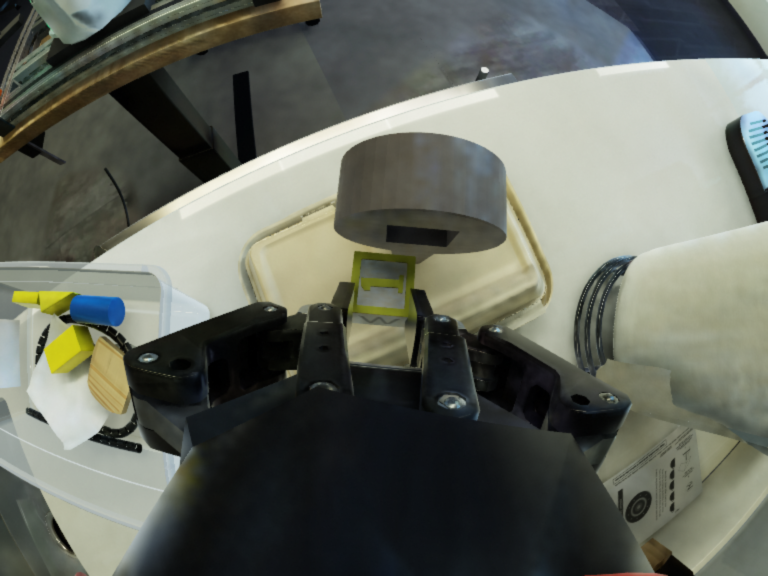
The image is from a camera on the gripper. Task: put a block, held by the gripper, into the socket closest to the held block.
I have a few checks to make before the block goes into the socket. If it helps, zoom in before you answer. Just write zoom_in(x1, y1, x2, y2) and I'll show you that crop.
zoom_in(280, 170, 500, 390)
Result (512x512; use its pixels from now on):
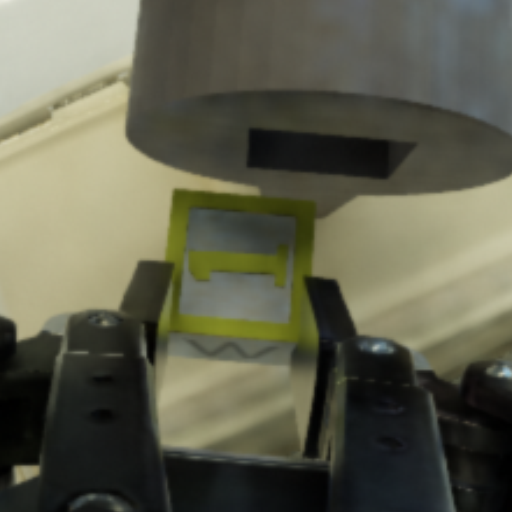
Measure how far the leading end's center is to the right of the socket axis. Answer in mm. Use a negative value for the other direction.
-16
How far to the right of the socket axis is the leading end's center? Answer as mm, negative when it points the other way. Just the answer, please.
-16
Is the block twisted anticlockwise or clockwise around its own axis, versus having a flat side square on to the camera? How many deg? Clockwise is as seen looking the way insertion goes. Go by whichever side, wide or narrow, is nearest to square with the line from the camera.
0 degrees
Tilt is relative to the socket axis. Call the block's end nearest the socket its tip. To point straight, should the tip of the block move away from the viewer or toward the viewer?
toward
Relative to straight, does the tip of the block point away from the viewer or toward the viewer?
away
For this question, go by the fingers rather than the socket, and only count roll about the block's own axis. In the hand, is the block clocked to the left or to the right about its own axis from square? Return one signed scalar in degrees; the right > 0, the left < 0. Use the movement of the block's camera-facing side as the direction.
-2
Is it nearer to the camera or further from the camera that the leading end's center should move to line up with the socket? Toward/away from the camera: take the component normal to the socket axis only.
nearer
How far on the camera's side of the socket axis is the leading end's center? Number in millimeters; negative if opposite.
-15
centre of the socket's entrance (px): (325,156)
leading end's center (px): (242,219)
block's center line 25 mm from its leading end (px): (232,331)
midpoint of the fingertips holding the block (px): (232,319)
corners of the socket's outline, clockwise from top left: (248,127), (418,143), (387,179), (246,167)
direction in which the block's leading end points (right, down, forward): [0.08, -0.96, 0.26]
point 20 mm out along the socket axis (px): (318,253)
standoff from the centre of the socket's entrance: 12 mm
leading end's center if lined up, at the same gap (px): (321,213)
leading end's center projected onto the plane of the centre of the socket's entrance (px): (246,166)
